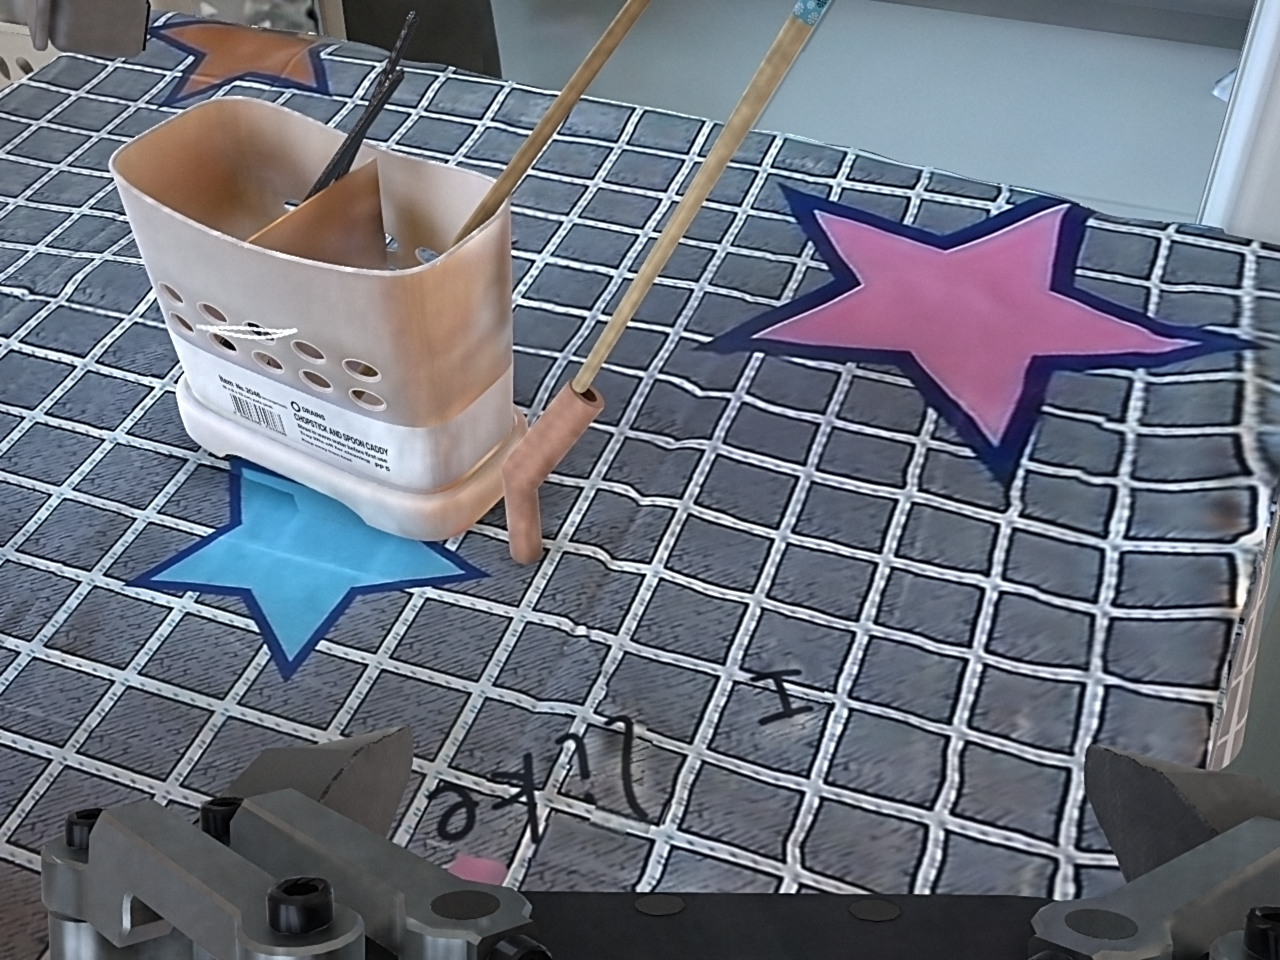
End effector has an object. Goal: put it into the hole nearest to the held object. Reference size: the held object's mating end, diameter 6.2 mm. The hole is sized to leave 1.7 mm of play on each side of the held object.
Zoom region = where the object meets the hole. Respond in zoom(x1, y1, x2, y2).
zoom(530, 330, 630, 430)
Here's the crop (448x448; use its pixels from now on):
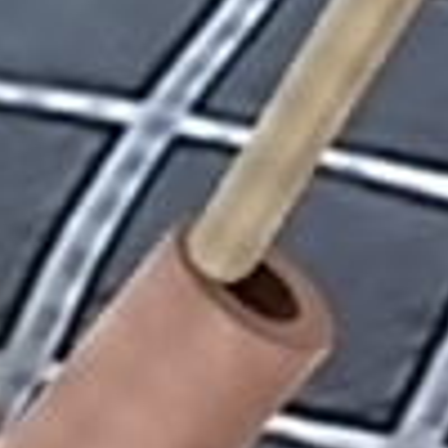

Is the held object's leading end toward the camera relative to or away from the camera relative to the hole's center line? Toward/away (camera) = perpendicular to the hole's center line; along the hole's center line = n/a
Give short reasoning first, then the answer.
Leading end at [214, 264], hole at [254, 283]
Gap along the axis ≈ 2.8 mm
Pushed straight in, it lands at [195, 287]
Its miss has a component of 40.0 px toward the camera
Scale that way ≈ 4.98 px/mm
Offset = 40.0 / 4.98 = 8.0 mm
Answer: toward

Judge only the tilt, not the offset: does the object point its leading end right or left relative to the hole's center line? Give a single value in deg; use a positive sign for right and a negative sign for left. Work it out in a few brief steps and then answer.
Leading end at [214, 264]
20 mm back along its center line: [326, 79]
If it were straight, that would be at [350, 93]
The difference has a component of 27.3 px left
At about 12.07 px/mm, that's 27.3 / 12.07 = 2.3 mm
Its tail end leans asin(2.3 / 20) = 7° that way, so its leading end points right
Answer: 7
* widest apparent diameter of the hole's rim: 112 px
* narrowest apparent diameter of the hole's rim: 47 px
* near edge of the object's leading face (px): [204, 276]
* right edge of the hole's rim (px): [298, 319]
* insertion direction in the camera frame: [-0.58, 0.68, 0.44]
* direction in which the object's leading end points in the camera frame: [-0.49, 0.74, 0.46]
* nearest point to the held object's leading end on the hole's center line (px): [272, 260]
